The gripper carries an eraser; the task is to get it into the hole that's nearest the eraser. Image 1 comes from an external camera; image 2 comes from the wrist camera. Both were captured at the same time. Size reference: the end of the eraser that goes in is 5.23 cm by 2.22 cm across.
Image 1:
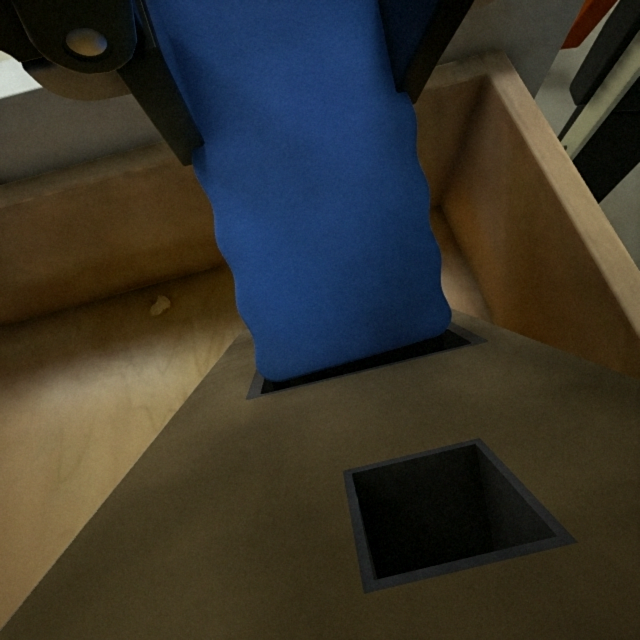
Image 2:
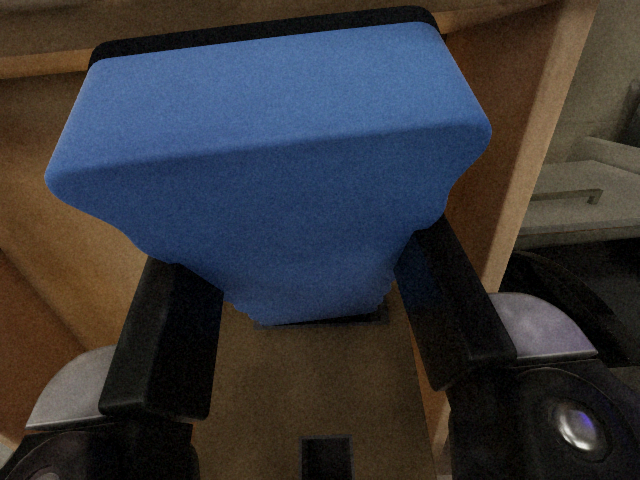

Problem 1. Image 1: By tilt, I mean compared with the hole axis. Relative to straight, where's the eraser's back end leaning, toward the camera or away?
It's leaning toward the camera.

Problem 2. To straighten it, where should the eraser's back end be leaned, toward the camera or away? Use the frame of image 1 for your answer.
It should be leaned away from the camera.

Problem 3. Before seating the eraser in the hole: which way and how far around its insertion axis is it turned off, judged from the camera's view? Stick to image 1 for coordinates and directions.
counterclockwise 4°

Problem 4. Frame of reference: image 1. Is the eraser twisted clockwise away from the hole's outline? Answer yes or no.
No

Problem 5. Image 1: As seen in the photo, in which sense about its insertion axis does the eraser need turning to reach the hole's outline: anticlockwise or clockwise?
clockwise

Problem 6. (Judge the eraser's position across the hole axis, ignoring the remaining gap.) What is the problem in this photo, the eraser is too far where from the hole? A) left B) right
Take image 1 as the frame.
A

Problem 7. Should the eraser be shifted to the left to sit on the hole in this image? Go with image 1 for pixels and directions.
No

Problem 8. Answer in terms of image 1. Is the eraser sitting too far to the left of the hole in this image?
Yes
